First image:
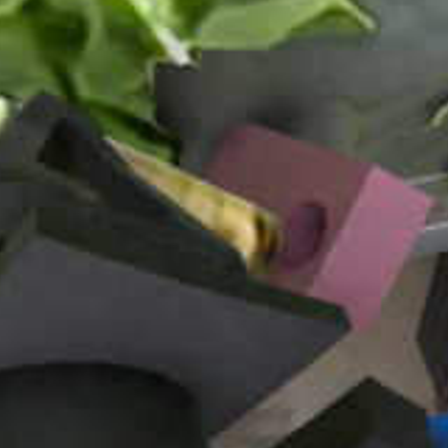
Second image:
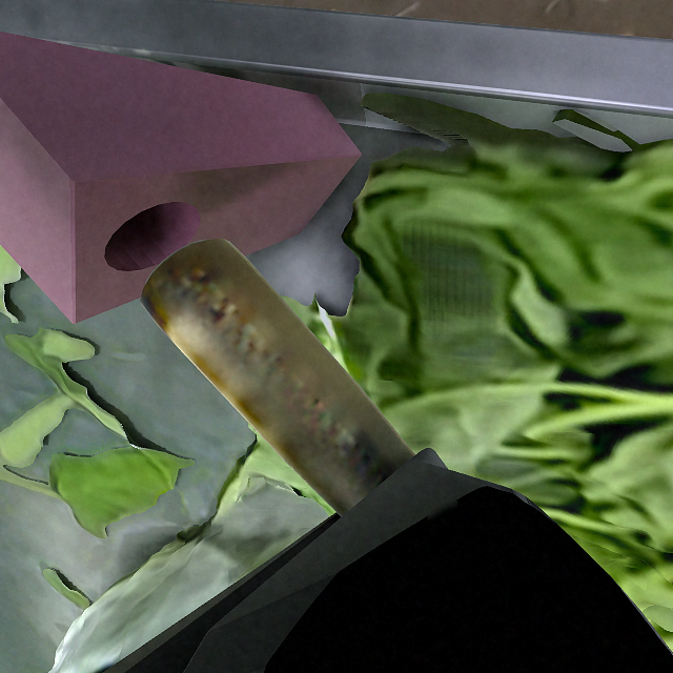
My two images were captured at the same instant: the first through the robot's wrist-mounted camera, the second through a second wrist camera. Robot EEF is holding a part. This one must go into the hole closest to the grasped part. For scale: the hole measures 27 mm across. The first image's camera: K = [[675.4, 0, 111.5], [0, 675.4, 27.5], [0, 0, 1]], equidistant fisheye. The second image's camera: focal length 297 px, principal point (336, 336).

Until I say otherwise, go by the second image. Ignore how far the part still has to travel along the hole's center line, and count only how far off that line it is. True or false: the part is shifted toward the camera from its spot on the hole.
True
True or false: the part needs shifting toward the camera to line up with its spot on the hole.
False
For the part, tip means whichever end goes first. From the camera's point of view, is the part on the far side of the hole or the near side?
The near side
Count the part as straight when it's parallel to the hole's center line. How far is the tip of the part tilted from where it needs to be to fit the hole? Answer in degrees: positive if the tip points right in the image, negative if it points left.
-2°
